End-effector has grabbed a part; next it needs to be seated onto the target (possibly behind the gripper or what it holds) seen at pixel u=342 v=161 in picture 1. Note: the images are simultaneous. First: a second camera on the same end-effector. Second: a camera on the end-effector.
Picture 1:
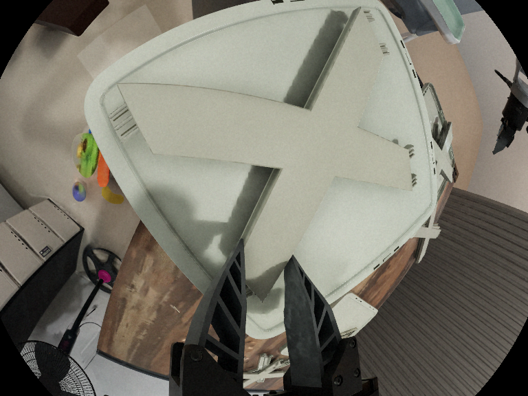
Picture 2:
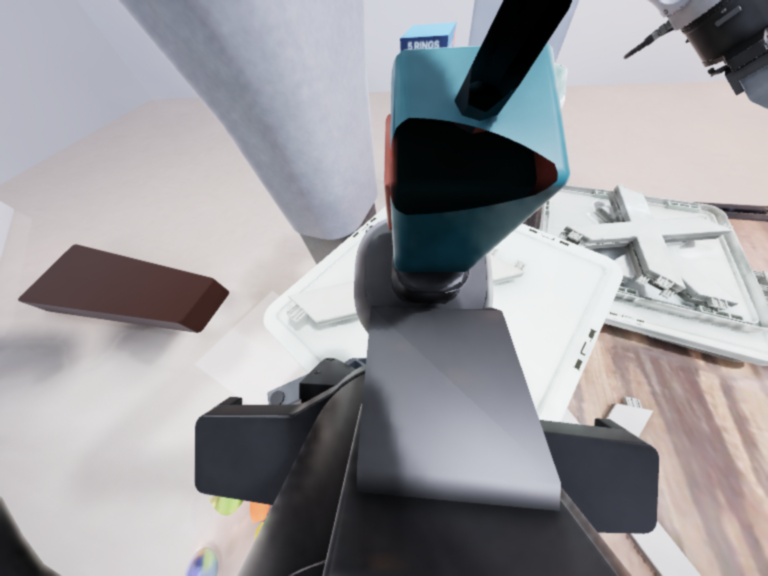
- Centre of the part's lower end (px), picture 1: (315, 143)
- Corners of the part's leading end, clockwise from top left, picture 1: (105, 99), (361, 10), (411, 183), (246, 301)
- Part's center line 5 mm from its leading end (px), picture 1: (320, 144)
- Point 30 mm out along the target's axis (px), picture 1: (374, 167)
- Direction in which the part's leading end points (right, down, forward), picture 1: [-0.30, -0.31, 0.90]
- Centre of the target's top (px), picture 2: (437, 291)
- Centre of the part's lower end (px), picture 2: (405, 288)
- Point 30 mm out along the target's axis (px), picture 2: (440, 272)
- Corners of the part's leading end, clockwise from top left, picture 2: (282, 308), (399, 205), (525, 269), (417, 435)
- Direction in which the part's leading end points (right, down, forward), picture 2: [0.05, 0.51, 0.86]
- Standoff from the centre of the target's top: 8.9 mm
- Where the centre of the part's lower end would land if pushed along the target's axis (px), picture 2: (406, 293)
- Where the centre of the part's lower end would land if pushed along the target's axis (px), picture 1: (307, 143)
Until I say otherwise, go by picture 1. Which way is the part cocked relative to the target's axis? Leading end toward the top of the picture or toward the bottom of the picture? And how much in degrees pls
3° up
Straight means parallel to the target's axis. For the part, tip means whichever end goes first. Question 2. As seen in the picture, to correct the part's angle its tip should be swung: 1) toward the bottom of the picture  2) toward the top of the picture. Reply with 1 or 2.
1
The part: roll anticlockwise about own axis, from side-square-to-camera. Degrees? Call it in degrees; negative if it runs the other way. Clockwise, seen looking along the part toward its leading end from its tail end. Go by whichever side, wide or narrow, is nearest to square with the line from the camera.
+31
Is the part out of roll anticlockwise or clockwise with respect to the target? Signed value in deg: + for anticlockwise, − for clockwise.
0
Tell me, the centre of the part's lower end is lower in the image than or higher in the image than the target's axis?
Higher
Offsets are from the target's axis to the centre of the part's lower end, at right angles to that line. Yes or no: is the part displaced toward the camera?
Yes
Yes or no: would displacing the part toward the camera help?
No
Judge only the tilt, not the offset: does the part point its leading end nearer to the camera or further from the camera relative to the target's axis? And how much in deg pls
2° nearer
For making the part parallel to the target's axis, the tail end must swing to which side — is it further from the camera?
No
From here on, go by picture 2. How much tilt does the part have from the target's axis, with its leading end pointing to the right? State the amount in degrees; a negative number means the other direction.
-3
